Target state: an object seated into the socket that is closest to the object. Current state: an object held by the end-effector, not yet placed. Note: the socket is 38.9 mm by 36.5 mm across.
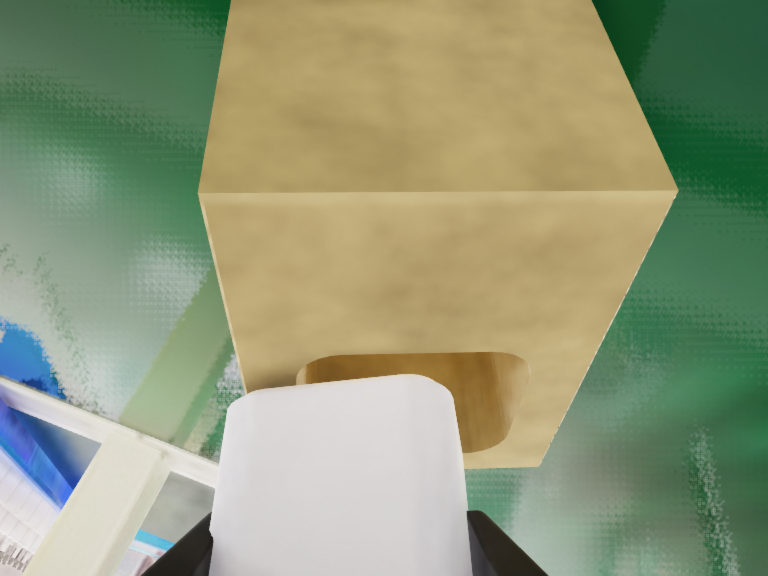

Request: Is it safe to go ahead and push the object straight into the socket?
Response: No. Tilt the object's tail end 2° away from the camera, pivoting on its leading end. Roll it 11° clockwise, as seen from its tail end. Shift the object 10.5 mm right and 1.9 mm towards the camera. Then push it straight in.
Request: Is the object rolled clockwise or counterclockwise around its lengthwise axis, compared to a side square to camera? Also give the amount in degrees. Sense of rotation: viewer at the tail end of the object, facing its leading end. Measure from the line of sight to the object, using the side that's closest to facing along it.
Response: Counterclockwise, 12°
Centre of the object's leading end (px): (351, 429)
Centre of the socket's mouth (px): (409, 410)
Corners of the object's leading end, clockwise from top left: (219, 388), (445, 364), (461, 463), (277, 480)
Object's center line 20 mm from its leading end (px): (349, 541)
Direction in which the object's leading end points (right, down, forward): [-0.02, -0.76, 0.65]
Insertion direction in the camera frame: [-0.05, -0.78, 0.62]
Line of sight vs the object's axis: 61°
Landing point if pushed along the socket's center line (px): (351, 418)
